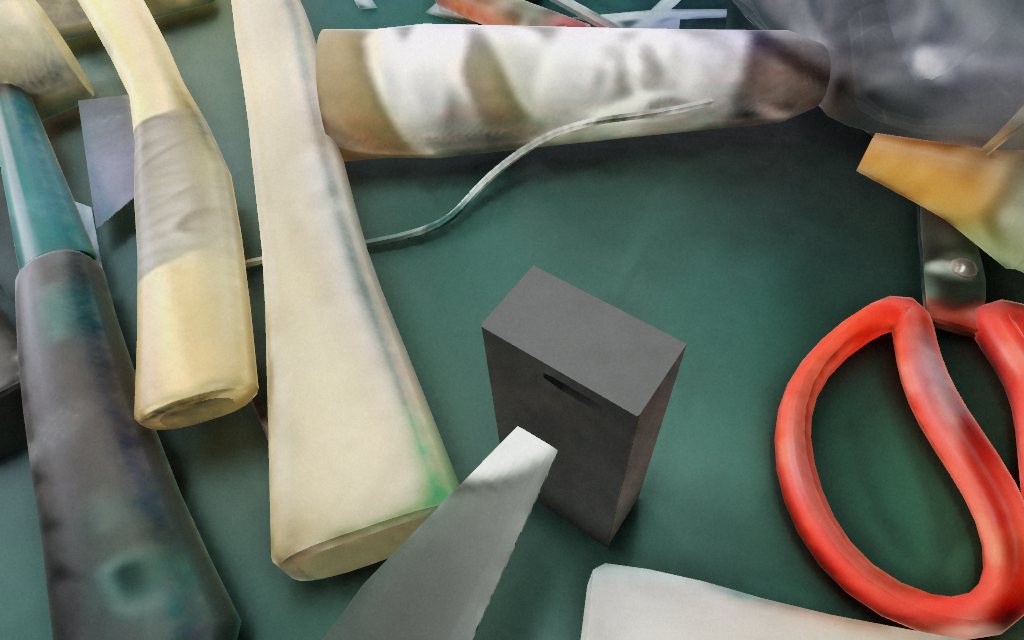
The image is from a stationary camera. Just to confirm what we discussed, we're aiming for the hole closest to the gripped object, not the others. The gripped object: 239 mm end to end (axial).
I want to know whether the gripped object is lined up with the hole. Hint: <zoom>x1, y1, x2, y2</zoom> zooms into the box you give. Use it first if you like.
<zoom>310, 260, 690, 640</zoom>
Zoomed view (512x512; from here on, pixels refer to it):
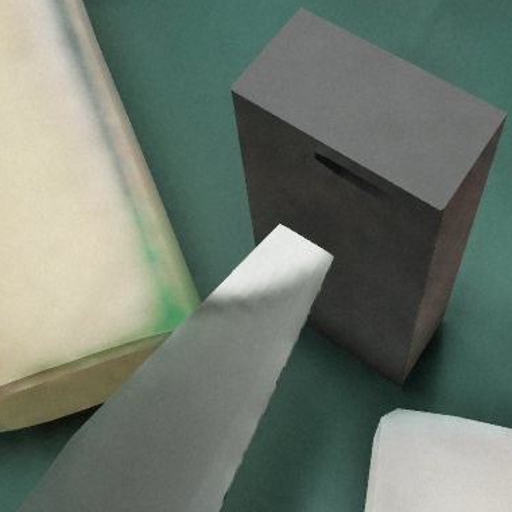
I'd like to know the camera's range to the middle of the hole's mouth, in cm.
11.5 cm
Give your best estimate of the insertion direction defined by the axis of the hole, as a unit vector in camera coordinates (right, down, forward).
[0.58, -0.68, 0.45]
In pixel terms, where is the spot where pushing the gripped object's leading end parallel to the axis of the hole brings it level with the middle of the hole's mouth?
(352, 178)
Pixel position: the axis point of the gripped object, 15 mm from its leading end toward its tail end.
(241, 343)
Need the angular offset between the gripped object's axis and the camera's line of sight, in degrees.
72°
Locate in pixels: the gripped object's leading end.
(306, 240)
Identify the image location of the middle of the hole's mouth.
(352, 178)
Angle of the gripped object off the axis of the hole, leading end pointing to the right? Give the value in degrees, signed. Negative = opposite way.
-4
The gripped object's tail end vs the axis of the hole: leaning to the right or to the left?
right
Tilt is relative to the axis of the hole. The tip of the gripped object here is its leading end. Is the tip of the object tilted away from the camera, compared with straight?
No
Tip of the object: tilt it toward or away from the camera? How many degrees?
Away, 2°
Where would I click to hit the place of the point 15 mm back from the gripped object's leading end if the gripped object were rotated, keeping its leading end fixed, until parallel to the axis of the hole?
(234, 337)
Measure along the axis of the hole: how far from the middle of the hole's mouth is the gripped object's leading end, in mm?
10.7 mm
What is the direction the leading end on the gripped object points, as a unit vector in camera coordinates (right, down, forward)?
[0.53, -0.74, 0.42]
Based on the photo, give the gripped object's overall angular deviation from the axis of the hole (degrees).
5°
